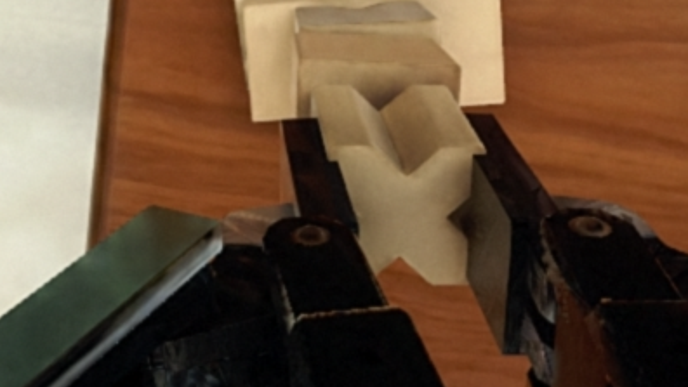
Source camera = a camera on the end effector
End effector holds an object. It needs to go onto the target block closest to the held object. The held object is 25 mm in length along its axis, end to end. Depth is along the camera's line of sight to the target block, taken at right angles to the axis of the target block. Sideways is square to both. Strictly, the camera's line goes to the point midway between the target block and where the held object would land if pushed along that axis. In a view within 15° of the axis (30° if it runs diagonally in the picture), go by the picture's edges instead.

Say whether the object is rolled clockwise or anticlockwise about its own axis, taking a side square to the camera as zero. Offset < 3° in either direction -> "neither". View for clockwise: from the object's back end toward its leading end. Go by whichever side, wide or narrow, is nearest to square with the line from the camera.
clockwise

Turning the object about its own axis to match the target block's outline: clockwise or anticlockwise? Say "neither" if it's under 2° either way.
neither

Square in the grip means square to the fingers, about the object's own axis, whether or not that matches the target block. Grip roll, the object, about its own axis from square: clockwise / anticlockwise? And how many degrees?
clockwise, 2°

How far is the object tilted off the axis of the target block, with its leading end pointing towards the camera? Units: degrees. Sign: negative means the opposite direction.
10

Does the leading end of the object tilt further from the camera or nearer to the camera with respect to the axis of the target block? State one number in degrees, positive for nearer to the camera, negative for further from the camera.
10
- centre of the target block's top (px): (376, 140)
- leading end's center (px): (375, 147)
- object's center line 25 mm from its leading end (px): (403, 217)
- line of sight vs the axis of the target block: 17°
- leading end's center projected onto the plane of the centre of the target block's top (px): (373, 140)
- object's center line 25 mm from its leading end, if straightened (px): (394, 192)
